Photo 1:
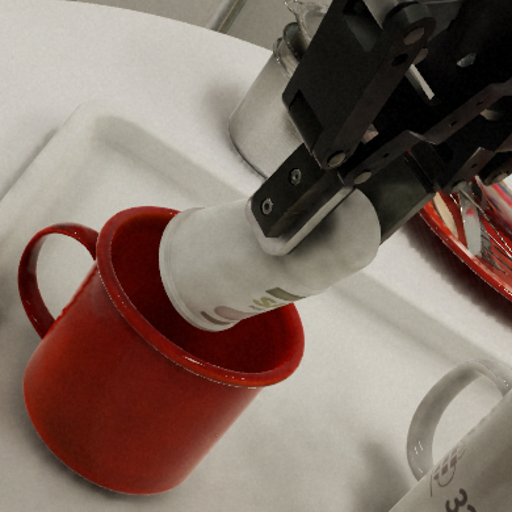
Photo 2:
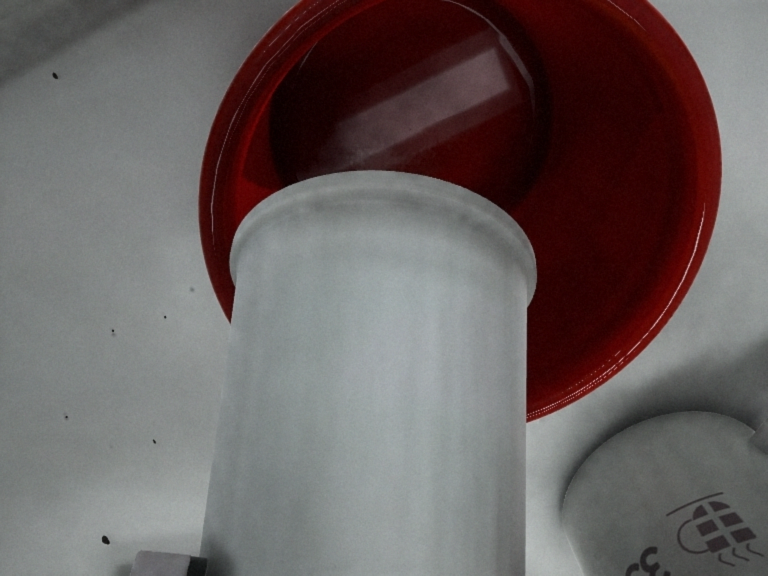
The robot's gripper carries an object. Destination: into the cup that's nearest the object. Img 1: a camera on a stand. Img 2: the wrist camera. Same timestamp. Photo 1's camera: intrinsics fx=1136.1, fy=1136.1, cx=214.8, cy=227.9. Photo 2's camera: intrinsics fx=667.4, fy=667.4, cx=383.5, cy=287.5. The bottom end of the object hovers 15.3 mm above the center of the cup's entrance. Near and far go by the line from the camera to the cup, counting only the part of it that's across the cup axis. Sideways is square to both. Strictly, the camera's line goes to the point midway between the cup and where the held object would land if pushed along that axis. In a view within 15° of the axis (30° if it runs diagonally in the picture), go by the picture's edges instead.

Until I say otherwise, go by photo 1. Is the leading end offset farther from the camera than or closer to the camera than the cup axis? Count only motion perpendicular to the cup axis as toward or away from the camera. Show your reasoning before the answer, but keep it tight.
Photo 1: leading end at (204,269), cup at (207,289)
Photo 2: leading end at (383,273), cup at (467,234)
Let g be the gap along the axis, d the offset away from photo 1's camera, and s the offset to the right in photo 1
s ≈ -5.2 mm
In photo 1 it looks 5.0 mm out along the axis: 0.85 g + 0.53 d = 5.0
In photo 2 it looks -13.9 mm across the axis (right is positive): 0.98 d - 0.18 s = -13.9
Solving: g = 15.3 mm, d = -15.1 mm
So: closer
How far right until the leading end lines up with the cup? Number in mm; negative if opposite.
5.2
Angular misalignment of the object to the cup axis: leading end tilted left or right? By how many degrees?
26 degrees left
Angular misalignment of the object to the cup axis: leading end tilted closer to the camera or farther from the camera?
farther
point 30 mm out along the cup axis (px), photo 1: (249,233)
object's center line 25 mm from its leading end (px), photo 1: (255,254)
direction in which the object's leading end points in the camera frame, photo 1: [-0.71, 0.23, 0.67]
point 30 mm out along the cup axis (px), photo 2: (510,315)
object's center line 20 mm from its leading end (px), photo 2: (374,394)
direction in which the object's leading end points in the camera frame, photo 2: [0.06, -0.83, 0.55]
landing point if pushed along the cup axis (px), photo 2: (376,236)
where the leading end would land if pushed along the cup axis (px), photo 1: (183,298)
